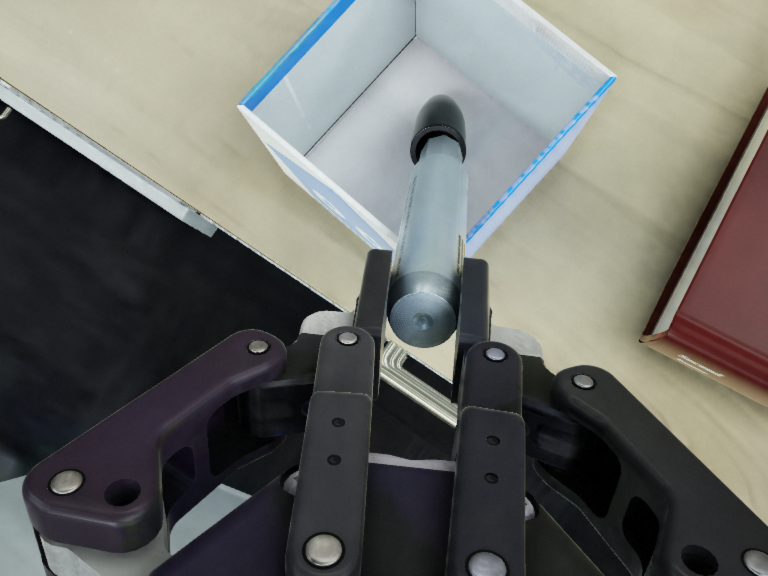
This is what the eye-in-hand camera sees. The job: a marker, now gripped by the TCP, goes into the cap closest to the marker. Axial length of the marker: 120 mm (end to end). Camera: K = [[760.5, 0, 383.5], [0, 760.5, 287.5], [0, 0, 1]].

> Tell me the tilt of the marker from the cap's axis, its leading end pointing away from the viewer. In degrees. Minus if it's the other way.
1
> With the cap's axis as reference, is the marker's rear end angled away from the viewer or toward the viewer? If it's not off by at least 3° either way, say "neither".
neither
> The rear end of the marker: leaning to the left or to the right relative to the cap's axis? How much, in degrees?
1° left
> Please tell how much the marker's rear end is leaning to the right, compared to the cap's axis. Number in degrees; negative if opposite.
-1
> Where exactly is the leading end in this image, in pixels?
[441, 154]
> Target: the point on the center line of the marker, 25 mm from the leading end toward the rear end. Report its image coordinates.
[438, 180]
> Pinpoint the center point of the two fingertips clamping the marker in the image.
[426, 286]
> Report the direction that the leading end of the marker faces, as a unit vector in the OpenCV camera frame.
[0.11, -0.52, 0.85]
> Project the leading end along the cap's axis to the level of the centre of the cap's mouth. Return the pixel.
[441, 152]
